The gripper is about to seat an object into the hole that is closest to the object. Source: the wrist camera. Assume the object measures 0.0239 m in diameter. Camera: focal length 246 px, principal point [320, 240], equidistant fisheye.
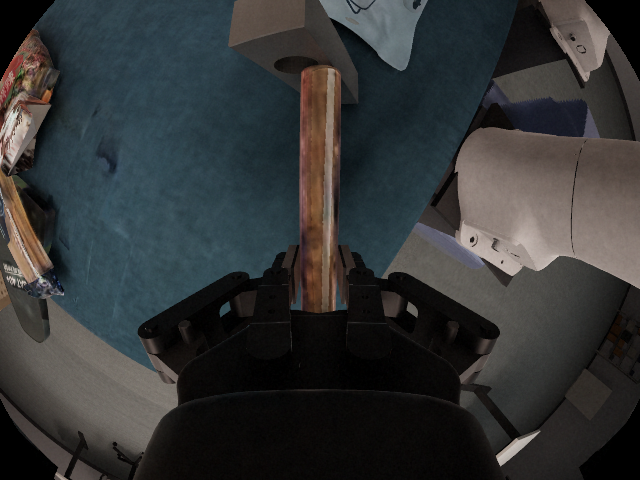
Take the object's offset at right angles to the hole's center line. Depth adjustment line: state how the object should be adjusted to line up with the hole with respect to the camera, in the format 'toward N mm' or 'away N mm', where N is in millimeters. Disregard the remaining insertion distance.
toward 8 mm
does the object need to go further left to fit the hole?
yes
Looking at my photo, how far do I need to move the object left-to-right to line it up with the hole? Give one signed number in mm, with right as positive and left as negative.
-14 mm
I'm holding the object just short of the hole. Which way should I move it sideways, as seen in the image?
Left.
